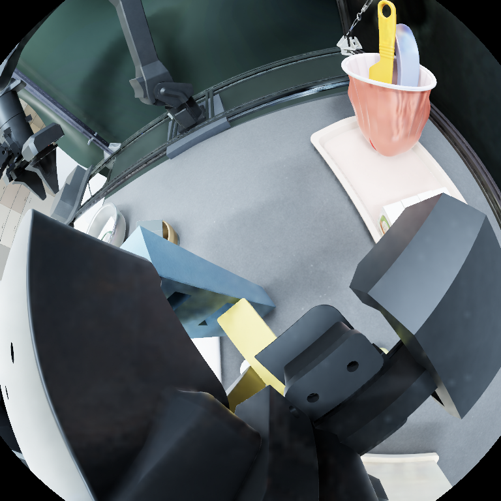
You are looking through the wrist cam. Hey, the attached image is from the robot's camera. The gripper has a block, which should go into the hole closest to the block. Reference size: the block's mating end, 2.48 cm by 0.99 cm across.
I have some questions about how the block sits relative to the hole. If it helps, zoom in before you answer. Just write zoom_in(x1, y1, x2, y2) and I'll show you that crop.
zoom_in(180, 250, 300, 370)
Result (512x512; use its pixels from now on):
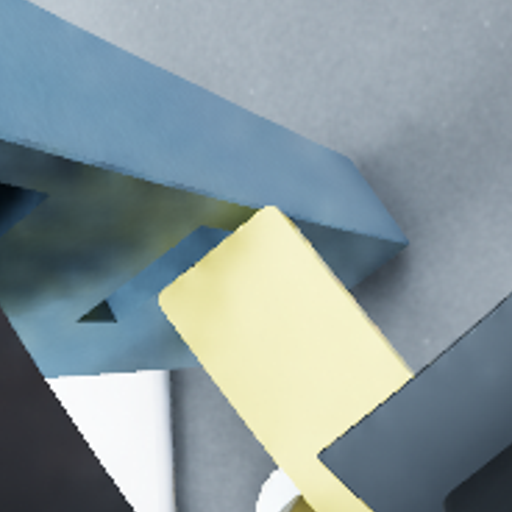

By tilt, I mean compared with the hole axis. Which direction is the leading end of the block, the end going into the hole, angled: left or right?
left

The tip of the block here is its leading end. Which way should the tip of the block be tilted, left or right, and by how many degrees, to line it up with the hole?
Right, 5 degrees

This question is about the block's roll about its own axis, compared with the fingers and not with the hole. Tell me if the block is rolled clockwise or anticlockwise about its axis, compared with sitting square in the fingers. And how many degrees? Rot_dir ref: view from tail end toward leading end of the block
Clockwise, 9°

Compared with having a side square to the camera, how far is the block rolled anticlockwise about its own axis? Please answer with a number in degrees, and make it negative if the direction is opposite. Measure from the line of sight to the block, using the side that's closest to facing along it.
8

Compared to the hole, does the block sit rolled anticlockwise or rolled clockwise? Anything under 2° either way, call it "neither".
Clockwise

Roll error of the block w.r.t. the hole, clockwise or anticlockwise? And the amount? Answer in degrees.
Clockwise, 11°

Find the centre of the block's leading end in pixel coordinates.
(220, 253)

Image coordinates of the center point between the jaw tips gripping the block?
(384, 472)

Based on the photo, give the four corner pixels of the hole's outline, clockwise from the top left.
(75, 321), (200, 225), (236, 232), (117, 322)

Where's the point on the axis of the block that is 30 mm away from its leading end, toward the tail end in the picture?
(331, 396)

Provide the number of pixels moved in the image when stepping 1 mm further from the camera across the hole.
1.9

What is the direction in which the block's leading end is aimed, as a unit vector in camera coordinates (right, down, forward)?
[-0.60, -0.68, 0.42]

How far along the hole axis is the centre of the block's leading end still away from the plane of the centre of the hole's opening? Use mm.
1.5 mm
